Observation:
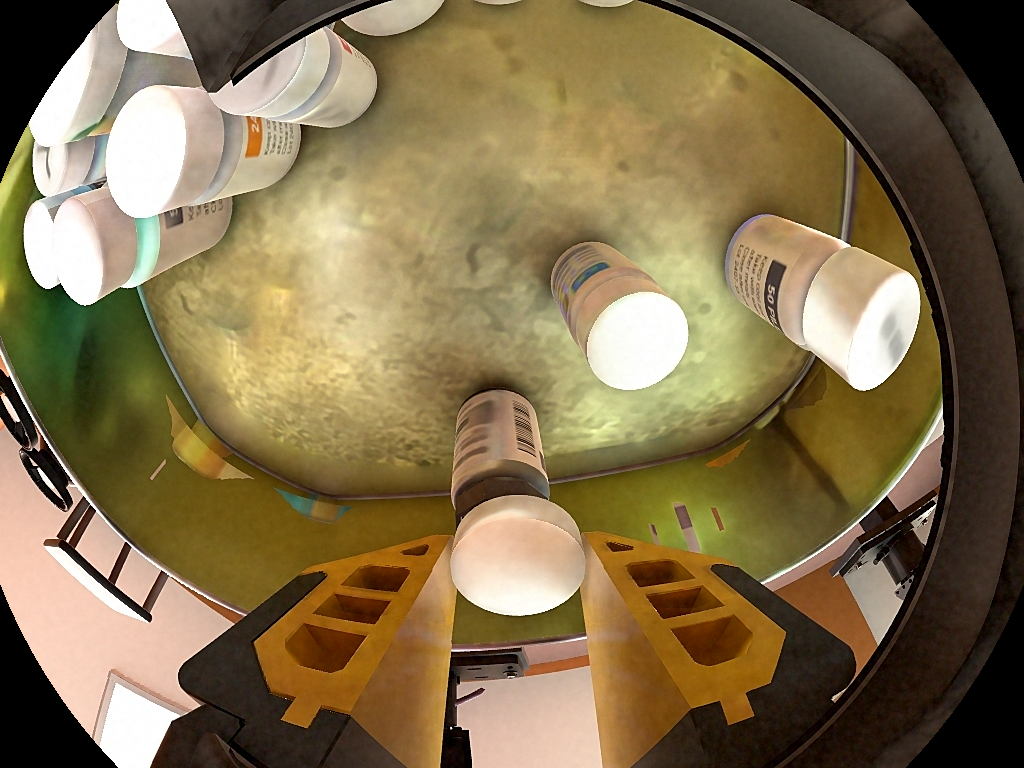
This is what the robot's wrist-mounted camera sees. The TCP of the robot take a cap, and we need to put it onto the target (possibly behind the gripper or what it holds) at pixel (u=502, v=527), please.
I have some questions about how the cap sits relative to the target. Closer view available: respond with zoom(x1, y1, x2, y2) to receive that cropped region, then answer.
zoom(380, 430, 610, 660)
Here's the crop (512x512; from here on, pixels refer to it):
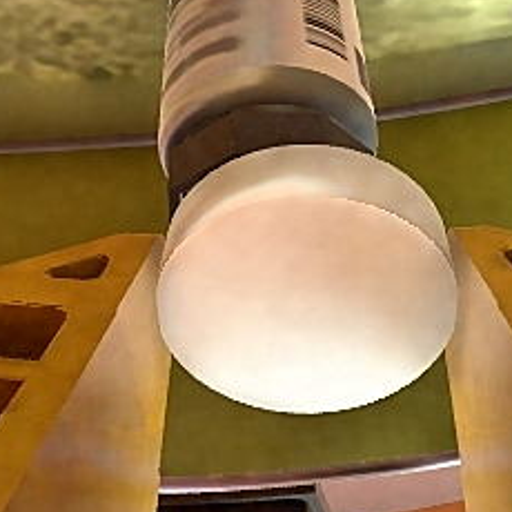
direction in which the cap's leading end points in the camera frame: [0.01, -0.25, 0.97]

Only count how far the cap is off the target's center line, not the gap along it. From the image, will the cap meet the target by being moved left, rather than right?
Yes

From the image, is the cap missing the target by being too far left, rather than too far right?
No
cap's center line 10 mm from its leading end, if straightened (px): (312, 332)

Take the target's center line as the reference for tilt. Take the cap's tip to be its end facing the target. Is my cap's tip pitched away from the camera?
Yes.

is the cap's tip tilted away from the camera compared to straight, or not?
yes
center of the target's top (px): (272, 217)

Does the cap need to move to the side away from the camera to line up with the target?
Yes

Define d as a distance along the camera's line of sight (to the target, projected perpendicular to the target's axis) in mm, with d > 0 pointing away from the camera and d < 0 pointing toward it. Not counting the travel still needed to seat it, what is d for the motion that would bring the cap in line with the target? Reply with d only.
1.9
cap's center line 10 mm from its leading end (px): (307, 315)
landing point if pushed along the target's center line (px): (302, 207)
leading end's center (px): (306, 259)

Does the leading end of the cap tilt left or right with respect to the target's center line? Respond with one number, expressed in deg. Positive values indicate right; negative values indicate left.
3.1

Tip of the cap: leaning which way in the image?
Right
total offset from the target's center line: 4.3 mm
